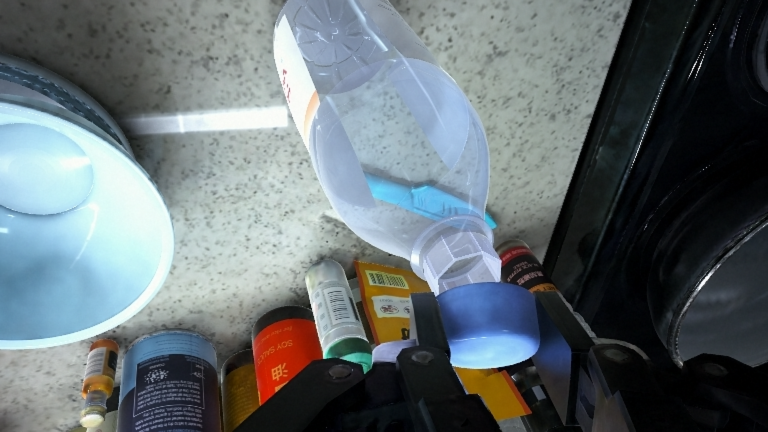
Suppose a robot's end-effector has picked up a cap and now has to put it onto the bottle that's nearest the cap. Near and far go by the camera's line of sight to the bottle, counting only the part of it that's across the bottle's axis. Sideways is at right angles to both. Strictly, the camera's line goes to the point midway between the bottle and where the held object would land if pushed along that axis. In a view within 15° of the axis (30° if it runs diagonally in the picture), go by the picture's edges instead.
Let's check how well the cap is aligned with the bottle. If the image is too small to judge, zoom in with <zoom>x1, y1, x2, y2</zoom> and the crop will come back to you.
<zoom>290, 150, 530, 390</zoom>
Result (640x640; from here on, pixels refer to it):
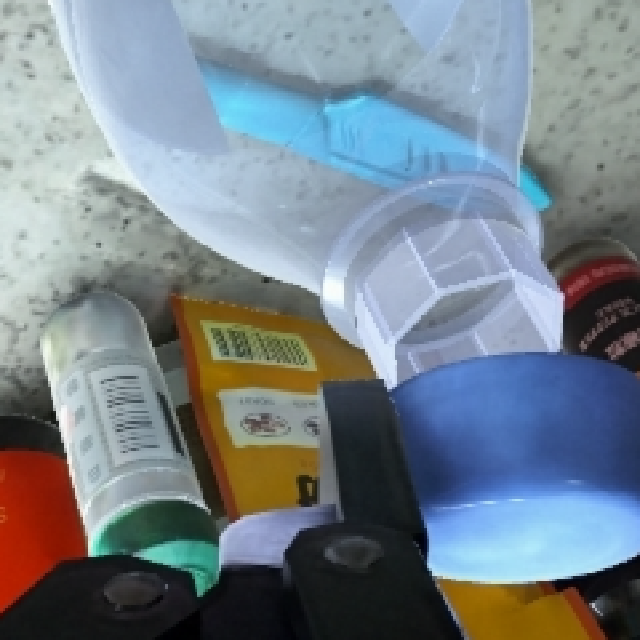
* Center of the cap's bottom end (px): (510, 412)
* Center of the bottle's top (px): (475, 346)
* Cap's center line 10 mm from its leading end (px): (520, 496)
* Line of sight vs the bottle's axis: 51°
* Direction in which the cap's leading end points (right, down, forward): [-0.01, -0.84, 0.55]
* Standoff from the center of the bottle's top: 22.6 mm
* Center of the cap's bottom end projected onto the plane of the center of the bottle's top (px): (438, 283)

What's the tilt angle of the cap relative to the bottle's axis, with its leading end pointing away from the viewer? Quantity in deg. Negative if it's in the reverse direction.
-11

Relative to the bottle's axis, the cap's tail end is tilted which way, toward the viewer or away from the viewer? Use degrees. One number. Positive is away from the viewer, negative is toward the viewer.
+11

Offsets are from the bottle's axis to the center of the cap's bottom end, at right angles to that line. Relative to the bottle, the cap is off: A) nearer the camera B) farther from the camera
A

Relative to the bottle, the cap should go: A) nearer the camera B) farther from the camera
B

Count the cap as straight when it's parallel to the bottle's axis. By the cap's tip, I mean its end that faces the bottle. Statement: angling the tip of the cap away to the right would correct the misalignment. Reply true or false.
false

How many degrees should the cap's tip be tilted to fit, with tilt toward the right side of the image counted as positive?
-20°
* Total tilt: 23°
